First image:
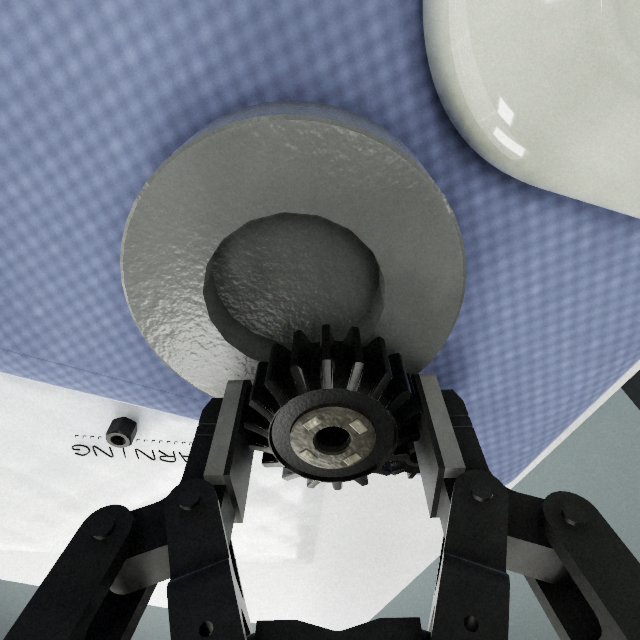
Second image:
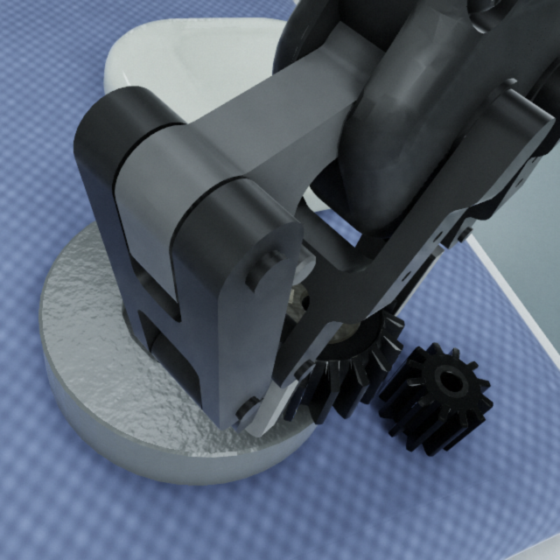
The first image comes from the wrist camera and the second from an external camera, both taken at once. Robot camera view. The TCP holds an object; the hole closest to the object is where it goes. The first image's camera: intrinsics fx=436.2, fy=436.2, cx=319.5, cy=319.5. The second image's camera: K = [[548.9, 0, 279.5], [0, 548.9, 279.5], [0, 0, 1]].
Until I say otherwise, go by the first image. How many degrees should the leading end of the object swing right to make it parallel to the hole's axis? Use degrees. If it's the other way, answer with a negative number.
-1
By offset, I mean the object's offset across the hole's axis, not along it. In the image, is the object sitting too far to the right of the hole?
Yes
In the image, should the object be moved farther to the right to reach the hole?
No
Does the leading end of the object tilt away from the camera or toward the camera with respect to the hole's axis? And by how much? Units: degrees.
Away, 4°
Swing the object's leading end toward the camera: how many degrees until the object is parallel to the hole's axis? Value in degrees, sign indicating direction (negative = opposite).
+4
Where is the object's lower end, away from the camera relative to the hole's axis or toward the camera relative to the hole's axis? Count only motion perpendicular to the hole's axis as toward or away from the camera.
Away
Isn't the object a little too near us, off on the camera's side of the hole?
No
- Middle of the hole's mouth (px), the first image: [294, 299]
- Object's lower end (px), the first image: [331, 390]
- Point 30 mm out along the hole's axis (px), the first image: [289, 364]
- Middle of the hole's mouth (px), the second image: [208, 303]
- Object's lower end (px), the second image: [303, 348]
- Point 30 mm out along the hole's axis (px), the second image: [221, 241]
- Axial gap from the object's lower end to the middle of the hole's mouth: 5.0 mm
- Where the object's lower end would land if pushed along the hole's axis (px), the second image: [298, 356]
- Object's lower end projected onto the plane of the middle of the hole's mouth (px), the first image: [331, 380]
